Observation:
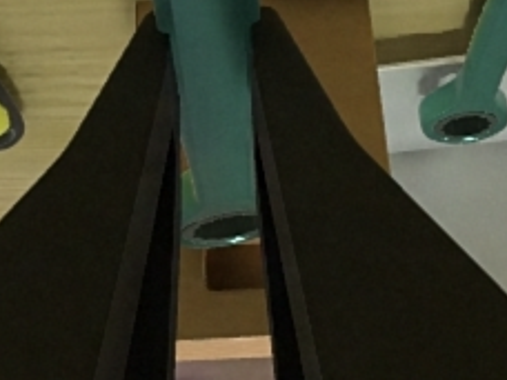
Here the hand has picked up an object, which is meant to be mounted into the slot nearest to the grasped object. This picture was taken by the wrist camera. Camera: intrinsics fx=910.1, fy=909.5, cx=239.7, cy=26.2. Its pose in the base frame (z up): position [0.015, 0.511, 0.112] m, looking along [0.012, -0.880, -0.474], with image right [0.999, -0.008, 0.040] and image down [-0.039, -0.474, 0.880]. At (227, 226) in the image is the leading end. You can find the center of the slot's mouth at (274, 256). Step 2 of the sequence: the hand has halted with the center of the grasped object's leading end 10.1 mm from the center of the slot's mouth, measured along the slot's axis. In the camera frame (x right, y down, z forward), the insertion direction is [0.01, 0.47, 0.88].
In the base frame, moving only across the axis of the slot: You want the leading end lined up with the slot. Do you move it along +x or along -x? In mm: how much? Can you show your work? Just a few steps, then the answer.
Move right ≈ 9.8 mm, along [1.00, 0.00, 0.04]
Move toward the bottom of the picture ≈ 3.6 mm, along [-0.04, 0.00, 1.00]
x: 9.8 × 1.0 + 3.6 × -0.04 = 9.7 mm
Answer: 9.7 mm +x
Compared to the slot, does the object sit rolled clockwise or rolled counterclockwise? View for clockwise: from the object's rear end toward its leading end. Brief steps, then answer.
Across its leading end, its midline runs from (197, 231) to (256, 220)
Matched to the slot, that would run from (197, 227) to (256, 224)
So it's rolled about 8° counterclockwise
Answer: Counterclockwise
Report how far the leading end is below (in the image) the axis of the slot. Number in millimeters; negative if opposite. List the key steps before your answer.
Leading end at (227, 226), slot at (274, 256)
Gap along the axis ≈ 10.1 mm
Pushed straight in, it lands at (228, 239)
Its miss has a component of 17.1 px toward the top of the picture
Scale that way ≈ 4.71 px/mm
Offset = 17.1 / 4.71 = 3.6 mm
Answer: -3.6
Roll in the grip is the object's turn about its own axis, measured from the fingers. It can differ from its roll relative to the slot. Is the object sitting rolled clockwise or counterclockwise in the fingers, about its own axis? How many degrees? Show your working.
Across its leading end, its midline runs from (197, 231) to (256, 220)
Square in the fingers, that would run from (197, 227) to (256, 224)
So it's rolled about 8° counterclockwise
Answer: 8° counterclockwise
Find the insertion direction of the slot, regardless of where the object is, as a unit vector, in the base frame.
[0.00, -1.00, 0.00]
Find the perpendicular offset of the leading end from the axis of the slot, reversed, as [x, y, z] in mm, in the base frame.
[9.6, 0.0, 4.0]
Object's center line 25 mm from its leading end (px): (223, 186)
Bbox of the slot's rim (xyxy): [201, 222, 349, 291]
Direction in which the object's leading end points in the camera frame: [0.01, 0.48, 0.88]
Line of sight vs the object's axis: 16°
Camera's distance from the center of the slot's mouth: 19.7 cm
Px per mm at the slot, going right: 4.8
